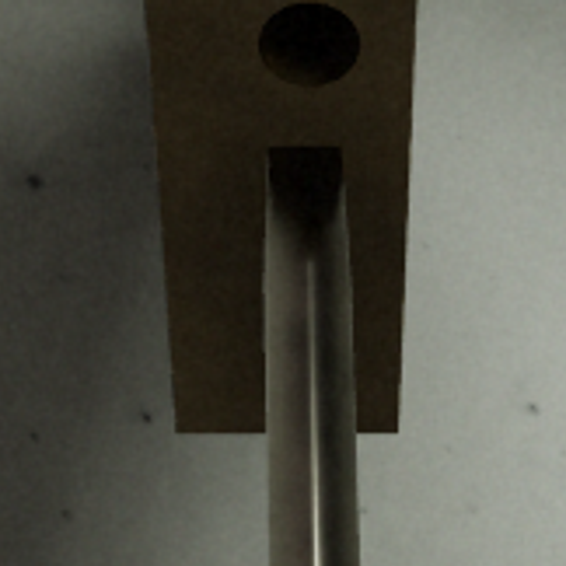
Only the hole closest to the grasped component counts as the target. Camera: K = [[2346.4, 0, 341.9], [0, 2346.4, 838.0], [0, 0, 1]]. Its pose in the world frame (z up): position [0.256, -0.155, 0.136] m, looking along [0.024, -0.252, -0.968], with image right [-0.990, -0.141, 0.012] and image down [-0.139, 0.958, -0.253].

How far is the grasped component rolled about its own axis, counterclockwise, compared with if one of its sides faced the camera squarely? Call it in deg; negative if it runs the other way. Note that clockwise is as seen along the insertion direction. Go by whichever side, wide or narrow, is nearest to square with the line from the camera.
-1
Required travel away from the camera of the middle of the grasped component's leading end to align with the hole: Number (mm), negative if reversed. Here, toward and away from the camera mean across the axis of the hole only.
-5.3
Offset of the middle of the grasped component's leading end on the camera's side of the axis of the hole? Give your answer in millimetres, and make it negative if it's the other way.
-5.3
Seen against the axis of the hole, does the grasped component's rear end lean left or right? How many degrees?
right, 1°
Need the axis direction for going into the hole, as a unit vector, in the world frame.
[0.14, -0.94, -0.31]
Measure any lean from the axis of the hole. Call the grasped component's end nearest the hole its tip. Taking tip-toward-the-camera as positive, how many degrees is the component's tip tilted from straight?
8 degrees
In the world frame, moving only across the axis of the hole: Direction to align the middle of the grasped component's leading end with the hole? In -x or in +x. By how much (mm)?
-x, 0.1 mm
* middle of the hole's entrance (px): (309, 45)
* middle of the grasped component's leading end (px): (304, 149)
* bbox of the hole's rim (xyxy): [258, 2, 360, 86]
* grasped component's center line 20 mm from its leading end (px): (311, 443)
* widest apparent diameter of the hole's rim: 102 px
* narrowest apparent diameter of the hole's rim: 84 px
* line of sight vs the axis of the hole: 39°
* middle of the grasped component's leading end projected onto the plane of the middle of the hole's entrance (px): (304, 121)
